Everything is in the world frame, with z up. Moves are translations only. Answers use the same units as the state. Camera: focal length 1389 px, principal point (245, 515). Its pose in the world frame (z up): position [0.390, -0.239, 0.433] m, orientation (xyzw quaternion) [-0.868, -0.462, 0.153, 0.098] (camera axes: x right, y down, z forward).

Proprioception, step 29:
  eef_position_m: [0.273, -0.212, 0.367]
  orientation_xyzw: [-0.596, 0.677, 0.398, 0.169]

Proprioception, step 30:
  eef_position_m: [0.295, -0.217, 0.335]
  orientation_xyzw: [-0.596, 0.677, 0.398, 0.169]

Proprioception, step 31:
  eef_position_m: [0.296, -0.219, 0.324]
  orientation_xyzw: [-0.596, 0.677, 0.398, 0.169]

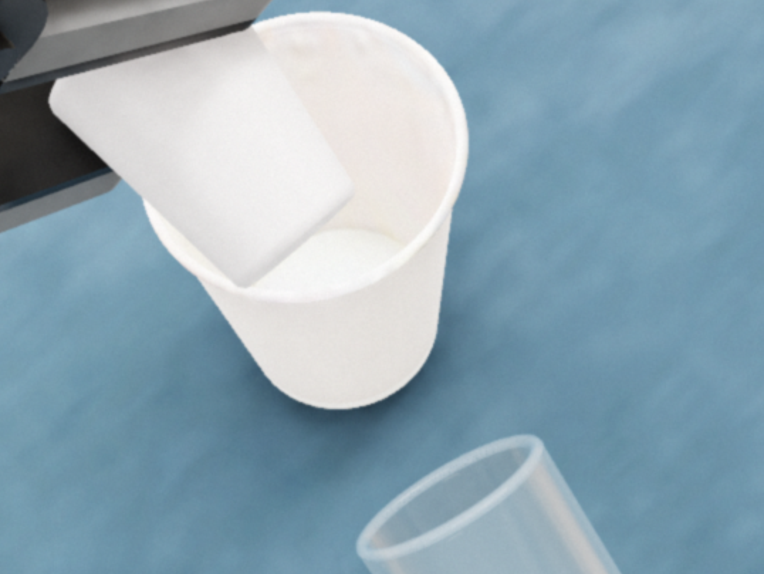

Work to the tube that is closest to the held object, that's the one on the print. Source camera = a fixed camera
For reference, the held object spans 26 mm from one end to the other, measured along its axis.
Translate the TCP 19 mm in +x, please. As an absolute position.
[0.315, -0.219, 0.324]

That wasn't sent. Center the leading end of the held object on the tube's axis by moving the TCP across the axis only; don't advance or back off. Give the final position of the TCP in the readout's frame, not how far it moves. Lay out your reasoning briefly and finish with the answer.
Now at [0.296, -0.219, 0.324]
Move by [0.003, -0.002, 0.005]
x: 0.296 + 0.003 = 0.299
y: -0.219 - 0.002 = -0.221
z: 0.324 + 0.005 = 0.329
Answer: [0.299, -0.221, 0.329]

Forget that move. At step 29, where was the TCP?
[0.273, -0.212, 0.367]
